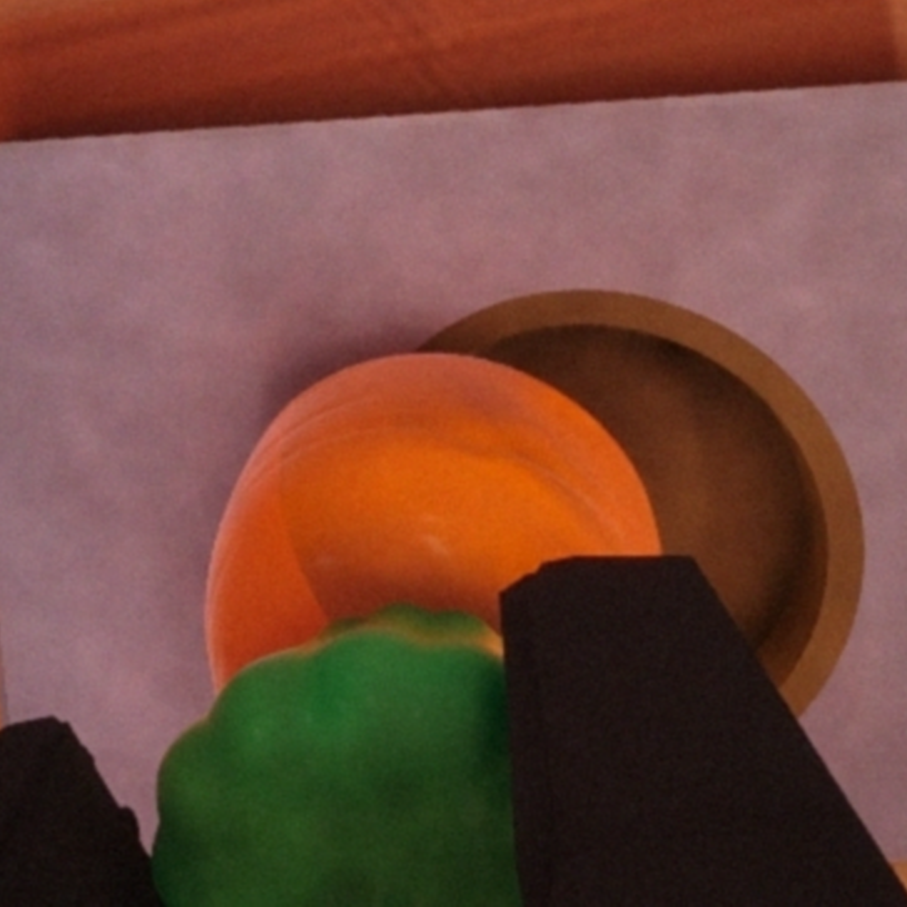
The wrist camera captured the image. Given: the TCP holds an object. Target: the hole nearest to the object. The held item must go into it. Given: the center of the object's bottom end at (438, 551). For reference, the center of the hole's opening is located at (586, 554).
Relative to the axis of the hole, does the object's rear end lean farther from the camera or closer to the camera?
farther

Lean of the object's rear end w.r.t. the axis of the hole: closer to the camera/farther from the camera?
farther

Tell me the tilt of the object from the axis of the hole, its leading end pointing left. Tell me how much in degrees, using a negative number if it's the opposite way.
-1

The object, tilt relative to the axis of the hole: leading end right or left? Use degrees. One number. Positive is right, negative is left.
+1

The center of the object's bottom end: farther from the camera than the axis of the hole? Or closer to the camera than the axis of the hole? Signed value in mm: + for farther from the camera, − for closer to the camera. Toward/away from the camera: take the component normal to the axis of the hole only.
-1.8

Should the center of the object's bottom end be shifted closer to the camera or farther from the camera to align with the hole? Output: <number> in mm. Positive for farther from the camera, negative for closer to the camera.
+1.8

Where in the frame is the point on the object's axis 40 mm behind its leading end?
(390, 859)

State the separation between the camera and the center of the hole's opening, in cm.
13.2 cm

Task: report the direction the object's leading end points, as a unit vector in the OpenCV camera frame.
[0.12, -0.31, 0.94]

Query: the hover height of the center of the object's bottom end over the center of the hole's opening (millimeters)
5.7 mm

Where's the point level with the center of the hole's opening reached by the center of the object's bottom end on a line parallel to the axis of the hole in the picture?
(442, 532)

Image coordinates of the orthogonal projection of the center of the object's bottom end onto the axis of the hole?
(589, 575)

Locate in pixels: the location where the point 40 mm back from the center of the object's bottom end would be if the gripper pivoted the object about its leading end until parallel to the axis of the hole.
(402, 762)
